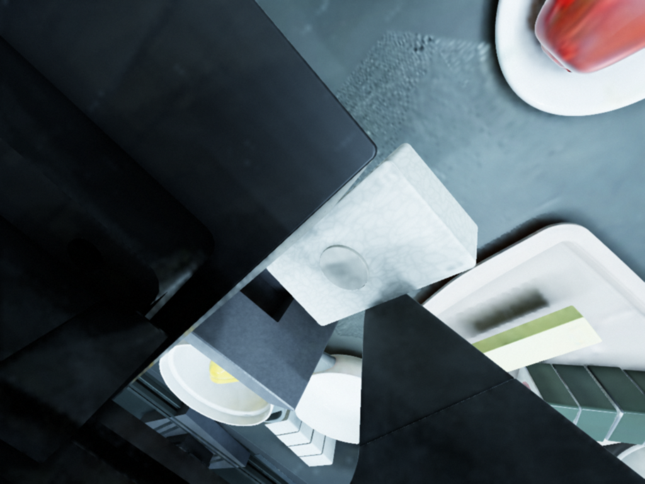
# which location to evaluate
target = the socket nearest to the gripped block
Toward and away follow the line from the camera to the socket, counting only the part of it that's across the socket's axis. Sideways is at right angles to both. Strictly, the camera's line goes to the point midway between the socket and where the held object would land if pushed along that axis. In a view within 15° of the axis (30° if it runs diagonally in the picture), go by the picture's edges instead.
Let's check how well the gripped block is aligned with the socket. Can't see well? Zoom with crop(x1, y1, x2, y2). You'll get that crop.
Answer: crop(200, 80, 500, 380)
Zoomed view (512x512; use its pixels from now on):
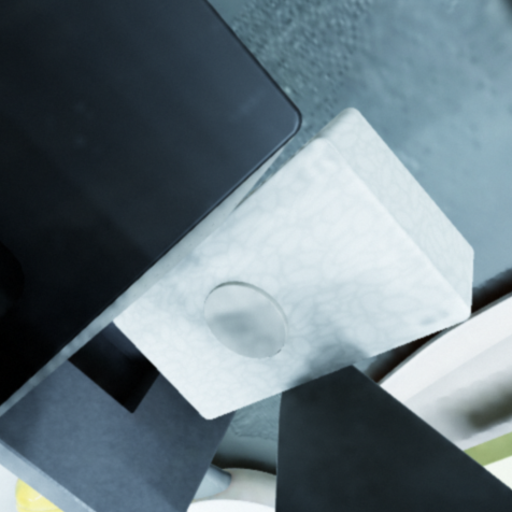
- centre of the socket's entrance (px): (108, 351)
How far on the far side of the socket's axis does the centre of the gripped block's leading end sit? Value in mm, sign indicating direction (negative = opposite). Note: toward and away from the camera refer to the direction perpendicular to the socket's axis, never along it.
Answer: +3.4
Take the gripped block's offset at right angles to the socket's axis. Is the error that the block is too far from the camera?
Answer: Yes
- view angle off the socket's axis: 25°
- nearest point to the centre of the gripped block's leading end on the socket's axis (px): (153, 322)
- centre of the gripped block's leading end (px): (178, 346)
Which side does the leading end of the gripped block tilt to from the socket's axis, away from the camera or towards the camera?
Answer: towards
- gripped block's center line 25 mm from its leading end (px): (235, 310)
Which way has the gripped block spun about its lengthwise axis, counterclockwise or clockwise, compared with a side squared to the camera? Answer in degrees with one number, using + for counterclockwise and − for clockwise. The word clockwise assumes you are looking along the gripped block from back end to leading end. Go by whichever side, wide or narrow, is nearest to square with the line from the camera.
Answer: +15
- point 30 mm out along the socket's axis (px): (147, 326)
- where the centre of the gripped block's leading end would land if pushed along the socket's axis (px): (129, 370)
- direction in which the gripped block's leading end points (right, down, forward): [-0.58, 0.45, 0.68]
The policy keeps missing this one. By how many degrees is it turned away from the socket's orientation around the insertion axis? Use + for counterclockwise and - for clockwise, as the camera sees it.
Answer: -7°
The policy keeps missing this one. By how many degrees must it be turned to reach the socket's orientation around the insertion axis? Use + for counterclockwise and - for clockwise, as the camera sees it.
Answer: 7°
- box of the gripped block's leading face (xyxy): [109, 278, 238, 421]
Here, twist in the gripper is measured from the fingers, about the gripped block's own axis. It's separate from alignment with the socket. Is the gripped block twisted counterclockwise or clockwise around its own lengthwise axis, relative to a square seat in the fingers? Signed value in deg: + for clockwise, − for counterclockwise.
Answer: +5
